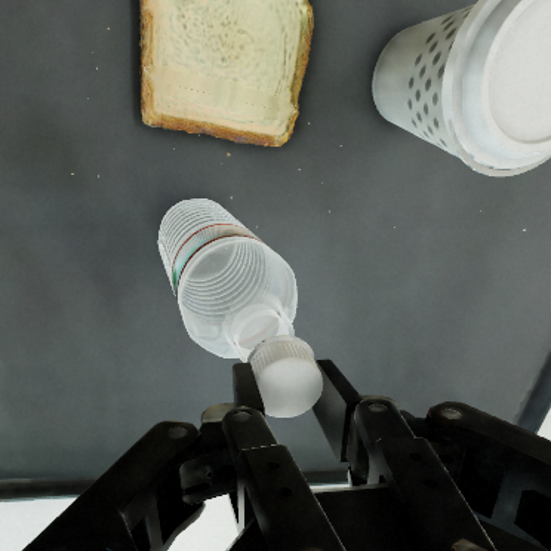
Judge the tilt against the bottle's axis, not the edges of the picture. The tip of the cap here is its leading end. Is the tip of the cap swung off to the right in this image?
Yes.
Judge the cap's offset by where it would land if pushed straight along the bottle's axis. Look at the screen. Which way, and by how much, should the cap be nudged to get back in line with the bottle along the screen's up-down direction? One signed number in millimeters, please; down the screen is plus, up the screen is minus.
-1.2 mm
